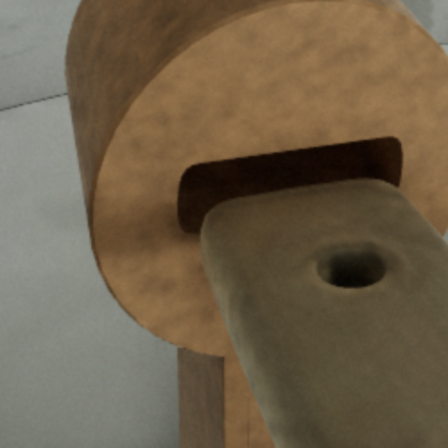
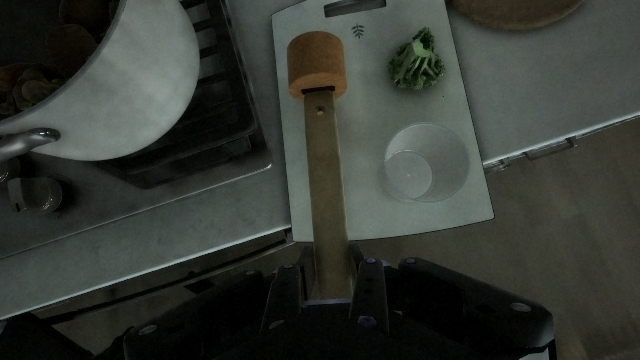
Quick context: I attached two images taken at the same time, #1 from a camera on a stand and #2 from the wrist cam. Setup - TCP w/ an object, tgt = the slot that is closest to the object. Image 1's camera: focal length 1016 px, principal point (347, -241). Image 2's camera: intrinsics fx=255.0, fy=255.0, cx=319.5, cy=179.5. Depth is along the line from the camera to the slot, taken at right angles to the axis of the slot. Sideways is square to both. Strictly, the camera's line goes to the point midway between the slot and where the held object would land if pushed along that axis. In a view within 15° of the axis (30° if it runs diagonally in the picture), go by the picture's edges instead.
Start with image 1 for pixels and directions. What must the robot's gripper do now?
Swing the object's back end 5° to the left and 8° further from the camera, pivoting on its leading end. Move the object 1.3 mm to the right and 2.4 mm nearer to the camera. Then slide it straight in.

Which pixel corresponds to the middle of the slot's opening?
(294, 184)

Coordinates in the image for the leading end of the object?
(292, 207)

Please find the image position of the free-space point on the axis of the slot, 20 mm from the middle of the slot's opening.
(347, 296)

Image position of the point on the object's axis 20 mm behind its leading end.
(350, 296)

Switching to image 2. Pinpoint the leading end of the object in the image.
(318, 92)

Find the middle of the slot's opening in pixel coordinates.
(318, 90)

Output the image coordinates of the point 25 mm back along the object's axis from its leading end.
(320, 117)

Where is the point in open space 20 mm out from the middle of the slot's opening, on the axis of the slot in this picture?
(319, 112)

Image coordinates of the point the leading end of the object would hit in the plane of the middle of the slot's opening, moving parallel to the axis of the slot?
(318, 91)

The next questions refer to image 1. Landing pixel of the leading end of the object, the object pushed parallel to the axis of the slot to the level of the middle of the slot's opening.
(291, 204)
